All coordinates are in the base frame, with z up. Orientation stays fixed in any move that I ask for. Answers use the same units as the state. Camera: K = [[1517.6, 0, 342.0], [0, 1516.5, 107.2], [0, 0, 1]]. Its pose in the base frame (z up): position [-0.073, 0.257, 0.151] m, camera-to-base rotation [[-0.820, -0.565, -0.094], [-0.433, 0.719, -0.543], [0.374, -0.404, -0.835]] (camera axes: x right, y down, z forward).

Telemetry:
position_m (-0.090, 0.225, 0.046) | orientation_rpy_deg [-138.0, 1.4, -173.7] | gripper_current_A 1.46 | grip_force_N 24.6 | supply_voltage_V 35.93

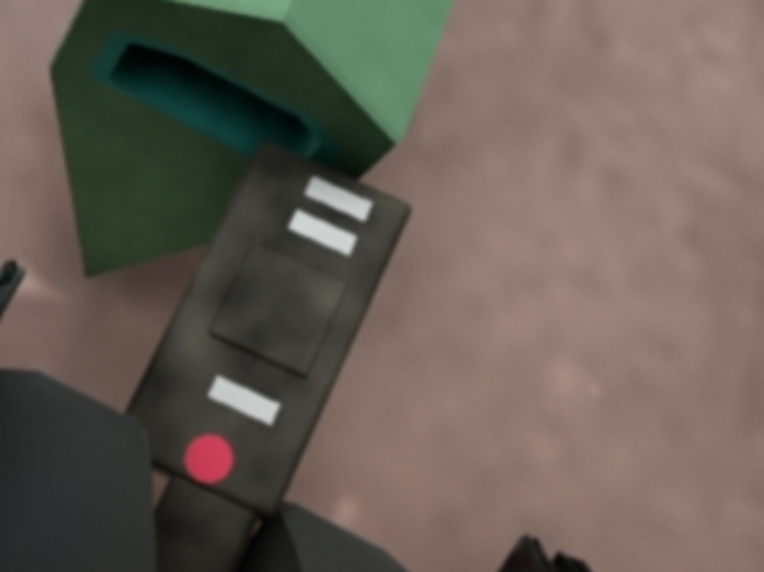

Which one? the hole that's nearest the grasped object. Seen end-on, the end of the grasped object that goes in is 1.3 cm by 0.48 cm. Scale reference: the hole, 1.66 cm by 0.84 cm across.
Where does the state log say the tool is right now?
(-0.090, 0.225, 0.046)
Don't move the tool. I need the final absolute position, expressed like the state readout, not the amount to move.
(-0.090, 0.225, 0.046)
